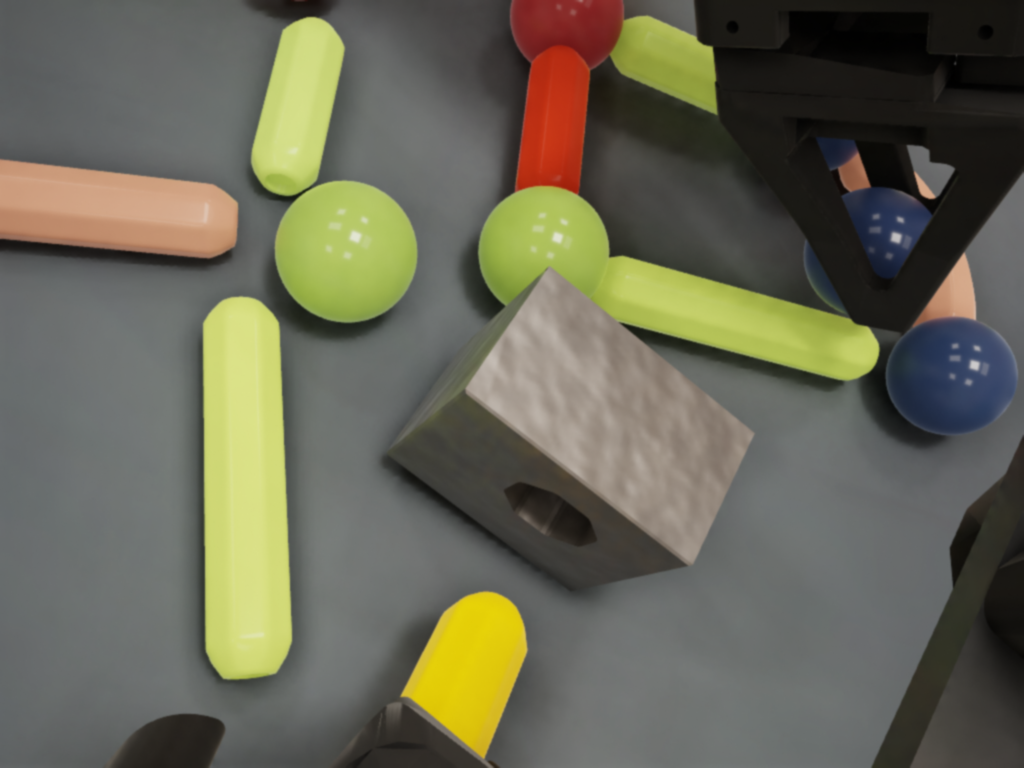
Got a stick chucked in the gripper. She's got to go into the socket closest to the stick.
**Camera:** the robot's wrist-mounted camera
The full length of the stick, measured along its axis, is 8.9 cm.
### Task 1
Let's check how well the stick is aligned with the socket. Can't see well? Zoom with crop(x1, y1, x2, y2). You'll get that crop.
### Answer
crop(350, 378, 740, 768)
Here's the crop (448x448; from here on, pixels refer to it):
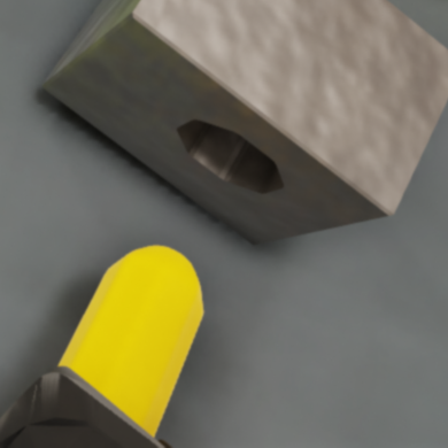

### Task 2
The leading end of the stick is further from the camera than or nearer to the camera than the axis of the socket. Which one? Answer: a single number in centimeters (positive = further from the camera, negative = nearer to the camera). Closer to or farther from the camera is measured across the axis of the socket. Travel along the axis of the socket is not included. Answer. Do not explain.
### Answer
0.19

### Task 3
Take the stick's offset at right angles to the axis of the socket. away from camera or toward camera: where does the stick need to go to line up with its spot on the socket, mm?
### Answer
toward camera, 1.9 mm

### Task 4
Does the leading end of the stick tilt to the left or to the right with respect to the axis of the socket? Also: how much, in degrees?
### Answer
4 deg left

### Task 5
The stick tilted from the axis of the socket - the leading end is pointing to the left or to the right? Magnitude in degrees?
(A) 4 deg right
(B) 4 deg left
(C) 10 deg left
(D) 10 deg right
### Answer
B

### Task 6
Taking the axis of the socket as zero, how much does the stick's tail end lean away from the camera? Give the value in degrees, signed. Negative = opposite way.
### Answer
-21

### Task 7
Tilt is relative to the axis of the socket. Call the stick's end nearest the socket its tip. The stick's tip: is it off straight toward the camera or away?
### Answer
Away, by 21°.
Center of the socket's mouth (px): [229, 157]
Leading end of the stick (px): [166, 266]
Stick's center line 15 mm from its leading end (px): [137, 331]
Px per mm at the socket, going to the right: 5.2
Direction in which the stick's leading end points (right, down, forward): [0.33, -0.57, 0.76]
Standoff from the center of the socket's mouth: 2.39 cm
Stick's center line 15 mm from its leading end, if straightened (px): [125, 338]
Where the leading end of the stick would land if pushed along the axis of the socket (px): [227, 160]
